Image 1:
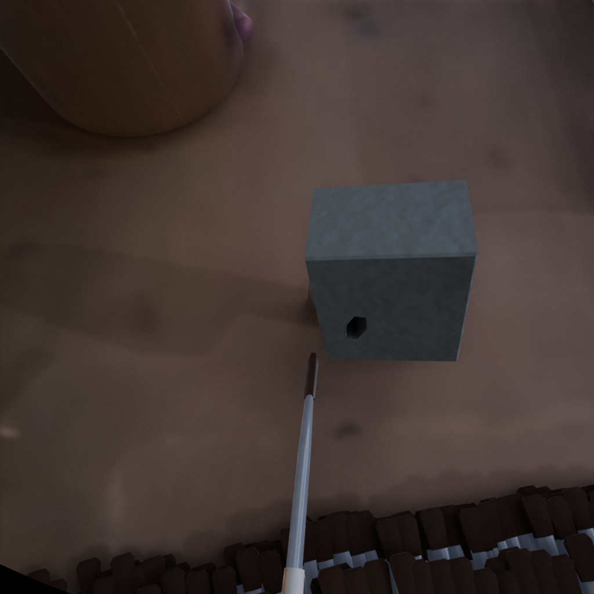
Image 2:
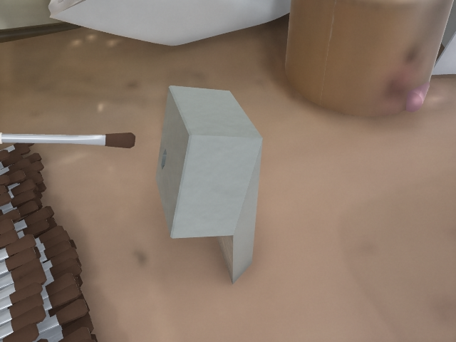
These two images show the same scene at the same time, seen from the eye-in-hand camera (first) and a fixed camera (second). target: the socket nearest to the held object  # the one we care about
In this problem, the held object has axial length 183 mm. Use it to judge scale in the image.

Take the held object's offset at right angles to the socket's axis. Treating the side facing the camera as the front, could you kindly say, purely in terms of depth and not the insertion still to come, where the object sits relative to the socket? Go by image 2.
Behind it
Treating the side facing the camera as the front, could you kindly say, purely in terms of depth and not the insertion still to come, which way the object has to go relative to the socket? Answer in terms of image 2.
Toward the front
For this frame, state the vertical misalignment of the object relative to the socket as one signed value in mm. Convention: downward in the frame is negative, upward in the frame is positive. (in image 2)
+6.2 mm
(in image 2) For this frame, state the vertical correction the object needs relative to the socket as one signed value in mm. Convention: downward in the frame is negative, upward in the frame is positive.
-6.2 mm
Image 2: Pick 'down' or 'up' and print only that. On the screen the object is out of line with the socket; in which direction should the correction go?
down
